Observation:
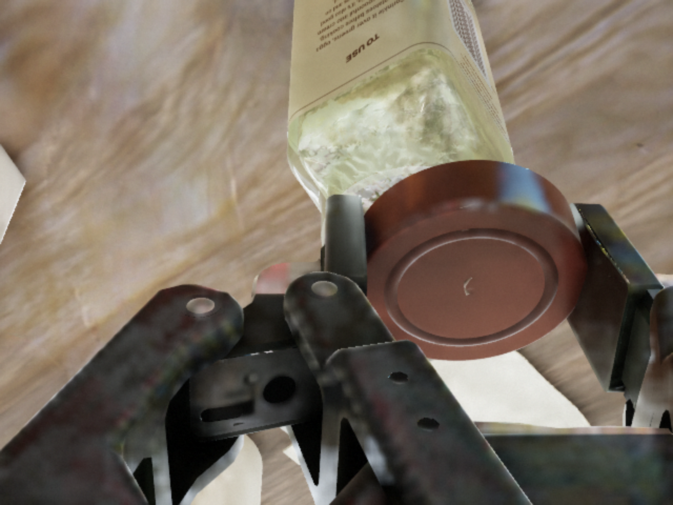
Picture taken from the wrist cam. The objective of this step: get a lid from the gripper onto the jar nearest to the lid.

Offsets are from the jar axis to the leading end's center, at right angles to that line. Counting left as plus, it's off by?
-10 mm
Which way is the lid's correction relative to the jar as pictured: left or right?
Left
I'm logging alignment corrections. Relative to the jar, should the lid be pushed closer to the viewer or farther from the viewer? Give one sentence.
It should be pushed farther from the viewer.
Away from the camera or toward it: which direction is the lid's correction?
Away from the camera.
